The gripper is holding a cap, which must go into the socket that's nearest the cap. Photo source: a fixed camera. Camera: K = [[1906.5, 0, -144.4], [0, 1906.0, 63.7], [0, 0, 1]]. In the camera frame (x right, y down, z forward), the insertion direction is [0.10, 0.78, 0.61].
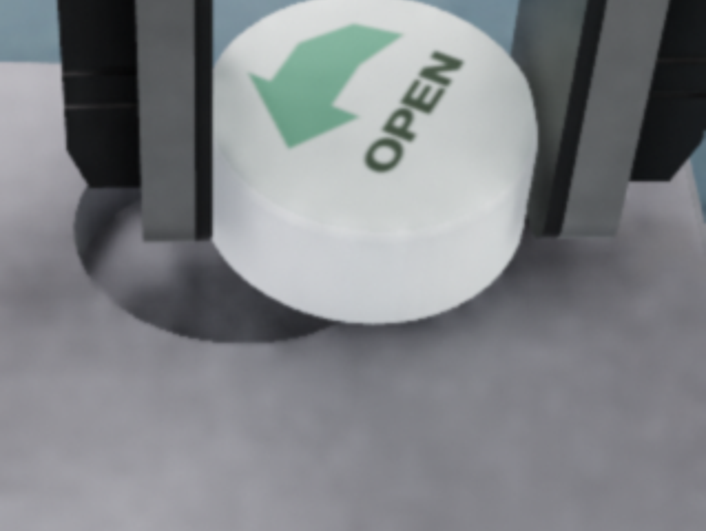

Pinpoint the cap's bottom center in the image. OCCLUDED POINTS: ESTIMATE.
[358, 195]

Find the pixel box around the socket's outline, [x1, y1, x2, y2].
[74, 124, 399, 343]

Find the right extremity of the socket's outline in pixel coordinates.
[399, 237]

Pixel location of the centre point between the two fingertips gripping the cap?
[366, 131]

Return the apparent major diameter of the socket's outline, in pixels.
325 px

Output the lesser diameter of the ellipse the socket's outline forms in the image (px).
219 px

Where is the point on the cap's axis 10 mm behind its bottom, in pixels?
[365, 130]

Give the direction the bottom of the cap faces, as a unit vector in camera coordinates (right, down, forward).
[0.12, 0.68, 0.72]

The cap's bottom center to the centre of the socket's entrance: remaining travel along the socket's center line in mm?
3.7 mm

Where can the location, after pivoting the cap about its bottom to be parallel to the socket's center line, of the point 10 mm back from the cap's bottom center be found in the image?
[364, 120]

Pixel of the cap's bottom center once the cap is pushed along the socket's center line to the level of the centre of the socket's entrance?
[356, 221]

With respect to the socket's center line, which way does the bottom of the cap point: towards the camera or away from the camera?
Away

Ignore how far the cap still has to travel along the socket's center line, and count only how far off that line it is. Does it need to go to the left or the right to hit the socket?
left

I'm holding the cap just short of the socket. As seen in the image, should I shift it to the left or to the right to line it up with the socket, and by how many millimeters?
To the left, 12.3 mm

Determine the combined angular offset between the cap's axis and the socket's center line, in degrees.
9 degrees

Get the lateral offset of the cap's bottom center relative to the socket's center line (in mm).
12.5 mm
